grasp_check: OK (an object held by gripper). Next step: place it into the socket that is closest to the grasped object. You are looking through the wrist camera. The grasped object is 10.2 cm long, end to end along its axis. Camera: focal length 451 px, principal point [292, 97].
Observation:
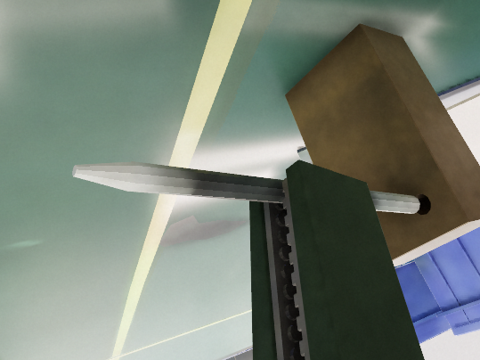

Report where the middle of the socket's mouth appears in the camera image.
[421, 204]

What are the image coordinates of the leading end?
[414, 204]

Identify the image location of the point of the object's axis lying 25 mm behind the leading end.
[363, 199]

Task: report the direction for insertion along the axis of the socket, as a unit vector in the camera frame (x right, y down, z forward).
[0.72, 0.09, 0.69]

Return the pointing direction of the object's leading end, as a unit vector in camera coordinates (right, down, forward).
[0.74, 0.21, 0.64]

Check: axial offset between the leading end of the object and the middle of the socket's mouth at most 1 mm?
Yes

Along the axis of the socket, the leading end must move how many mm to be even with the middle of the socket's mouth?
0.7 mm

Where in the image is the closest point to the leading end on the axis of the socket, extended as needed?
[420, 204]

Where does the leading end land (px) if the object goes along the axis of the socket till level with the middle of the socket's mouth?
[415, 204]

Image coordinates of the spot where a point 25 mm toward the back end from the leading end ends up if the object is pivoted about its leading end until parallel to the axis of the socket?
[366, 212]

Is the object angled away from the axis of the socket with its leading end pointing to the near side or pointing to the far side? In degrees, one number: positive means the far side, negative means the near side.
-1

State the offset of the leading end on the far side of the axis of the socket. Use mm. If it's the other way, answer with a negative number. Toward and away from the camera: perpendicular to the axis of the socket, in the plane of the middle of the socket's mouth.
2.2

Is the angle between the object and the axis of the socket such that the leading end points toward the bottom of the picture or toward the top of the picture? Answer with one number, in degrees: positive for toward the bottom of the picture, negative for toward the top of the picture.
8
